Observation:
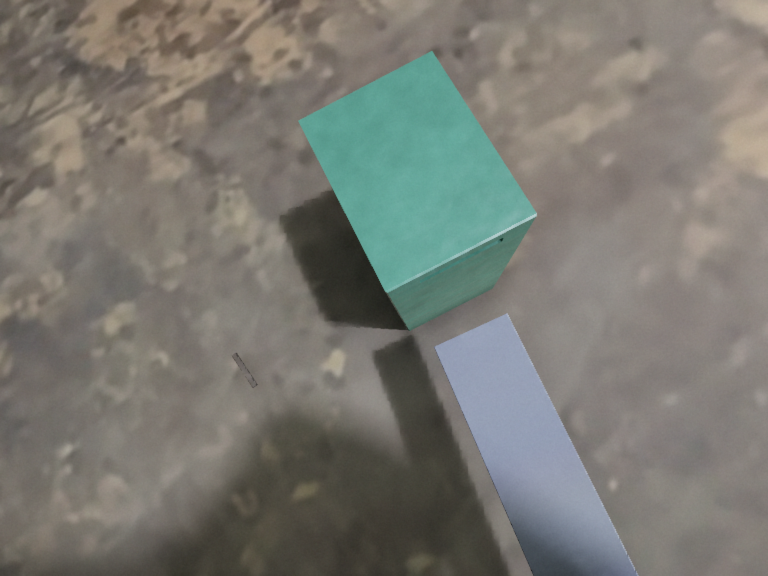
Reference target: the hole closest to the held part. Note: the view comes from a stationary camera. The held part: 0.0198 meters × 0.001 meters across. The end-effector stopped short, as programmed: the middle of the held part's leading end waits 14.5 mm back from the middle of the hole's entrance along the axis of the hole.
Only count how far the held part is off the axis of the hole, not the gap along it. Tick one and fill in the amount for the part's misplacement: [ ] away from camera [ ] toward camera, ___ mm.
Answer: Away from camera, 9.1 mm
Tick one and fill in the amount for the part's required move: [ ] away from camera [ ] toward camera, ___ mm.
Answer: Toward camera, 9.1 mm
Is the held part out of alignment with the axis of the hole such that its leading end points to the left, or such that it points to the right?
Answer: right
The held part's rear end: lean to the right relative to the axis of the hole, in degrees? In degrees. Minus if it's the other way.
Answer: -3.8
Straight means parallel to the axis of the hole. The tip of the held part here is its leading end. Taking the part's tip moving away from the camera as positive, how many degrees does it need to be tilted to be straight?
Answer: -2.8°
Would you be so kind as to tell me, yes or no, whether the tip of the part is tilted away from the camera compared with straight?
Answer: Yes
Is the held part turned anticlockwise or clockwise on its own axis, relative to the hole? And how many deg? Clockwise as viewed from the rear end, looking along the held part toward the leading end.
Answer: anticlockwise, 14.1°
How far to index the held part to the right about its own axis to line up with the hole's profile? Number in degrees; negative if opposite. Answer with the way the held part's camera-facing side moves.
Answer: +14.1
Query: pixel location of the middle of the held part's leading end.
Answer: (469, 330)
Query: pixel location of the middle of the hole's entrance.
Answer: (461, 260)
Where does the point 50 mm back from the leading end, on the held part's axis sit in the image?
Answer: (569, 544)
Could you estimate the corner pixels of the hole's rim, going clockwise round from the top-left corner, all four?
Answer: (419, 280), (504, 237), (502, 241), (420, 283)
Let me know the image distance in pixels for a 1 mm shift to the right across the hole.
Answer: 4.4
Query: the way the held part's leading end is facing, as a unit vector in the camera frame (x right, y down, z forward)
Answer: [-0.37, -0.89, 0.28]
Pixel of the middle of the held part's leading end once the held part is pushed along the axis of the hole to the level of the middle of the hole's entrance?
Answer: (441, 280)
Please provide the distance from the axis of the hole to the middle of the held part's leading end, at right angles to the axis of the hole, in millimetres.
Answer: 11.2 mm
